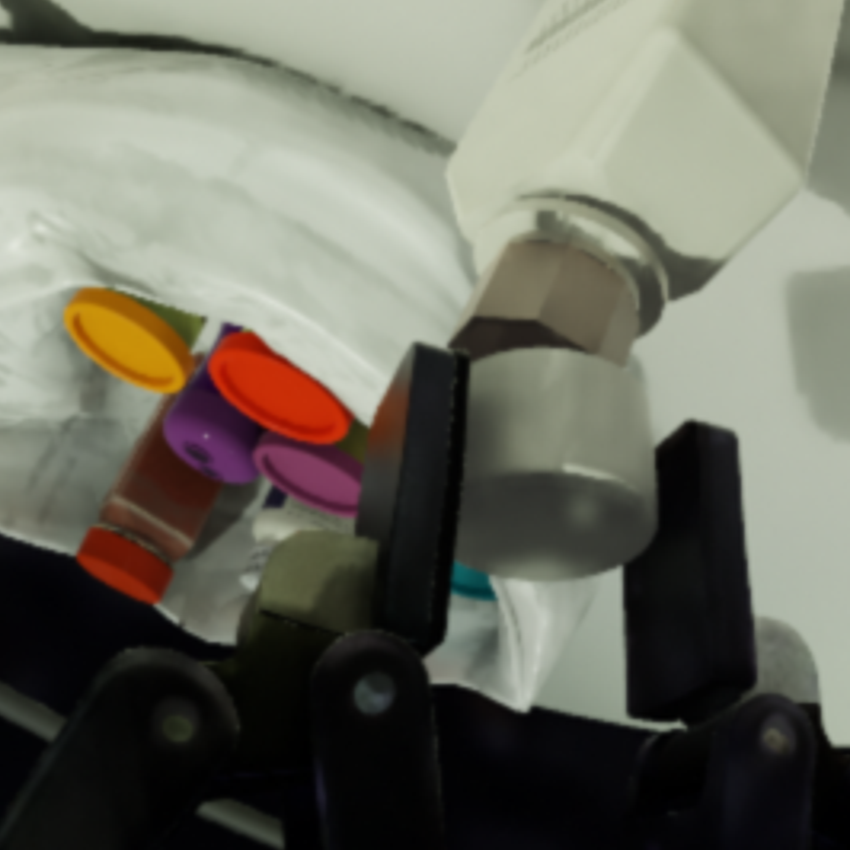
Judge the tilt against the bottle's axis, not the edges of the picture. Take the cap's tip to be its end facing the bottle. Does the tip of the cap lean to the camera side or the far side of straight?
It leans to the far side, by 9°.

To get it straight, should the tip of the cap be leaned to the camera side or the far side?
Lean it 9° to the camera side.

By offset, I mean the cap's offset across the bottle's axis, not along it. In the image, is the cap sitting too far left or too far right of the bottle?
Right

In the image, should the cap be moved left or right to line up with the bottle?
Left

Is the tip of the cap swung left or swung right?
It's swung left.

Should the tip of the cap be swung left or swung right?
It should be swung right.
